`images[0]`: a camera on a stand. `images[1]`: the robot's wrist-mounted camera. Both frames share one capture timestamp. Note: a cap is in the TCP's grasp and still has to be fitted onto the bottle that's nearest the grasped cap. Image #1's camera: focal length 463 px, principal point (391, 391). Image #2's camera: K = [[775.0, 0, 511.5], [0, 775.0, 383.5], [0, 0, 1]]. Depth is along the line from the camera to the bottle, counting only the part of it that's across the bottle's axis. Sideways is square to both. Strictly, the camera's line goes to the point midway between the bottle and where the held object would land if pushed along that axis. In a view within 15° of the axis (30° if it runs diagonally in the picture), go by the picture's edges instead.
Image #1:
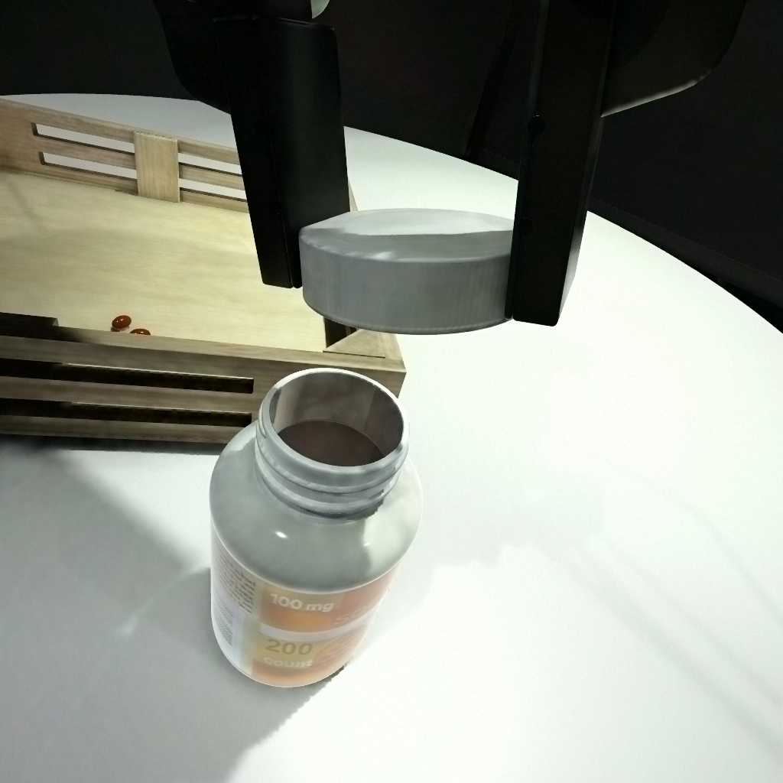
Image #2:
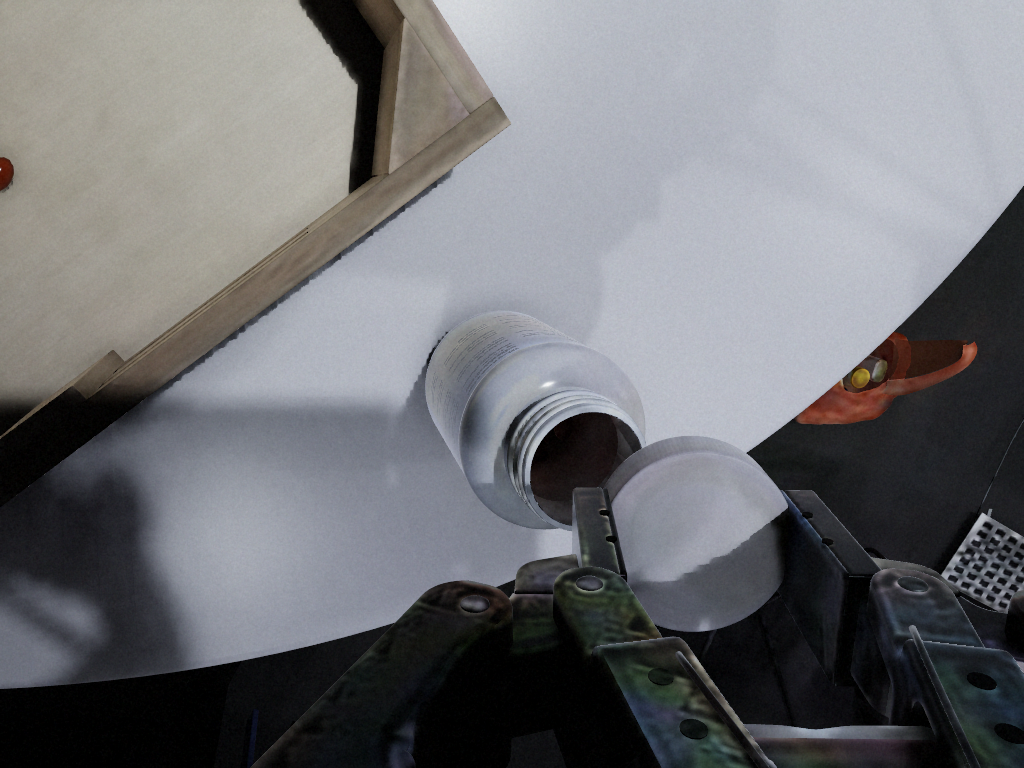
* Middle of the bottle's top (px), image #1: (338, 413)
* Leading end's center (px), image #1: (415, 290)
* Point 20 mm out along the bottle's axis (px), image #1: (355, 344)
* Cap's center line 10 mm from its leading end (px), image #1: (417, 232)
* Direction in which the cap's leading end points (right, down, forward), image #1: [0.00, 0.86, 0.51]
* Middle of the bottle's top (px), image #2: (587, 470)
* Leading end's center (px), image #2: (686, 524)
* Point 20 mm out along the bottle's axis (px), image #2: (618, 499)
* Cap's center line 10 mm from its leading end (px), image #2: (696, 543)
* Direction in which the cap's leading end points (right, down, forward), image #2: [0.01, -0.21, 0.98]
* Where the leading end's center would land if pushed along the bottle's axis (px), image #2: (619, 466)
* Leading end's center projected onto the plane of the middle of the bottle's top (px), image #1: (372, 431)
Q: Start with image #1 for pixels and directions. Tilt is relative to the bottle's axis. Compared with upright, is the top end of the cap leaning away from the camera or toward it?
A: away
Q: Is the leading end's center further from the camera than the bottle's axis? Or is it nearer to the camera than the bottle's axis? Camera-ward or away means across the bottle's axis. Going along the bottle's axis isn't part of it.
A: Nearer
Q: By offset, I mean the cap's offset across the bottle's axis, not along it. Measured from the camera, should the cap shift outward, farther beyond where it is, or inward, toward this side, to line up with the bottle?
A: Outward
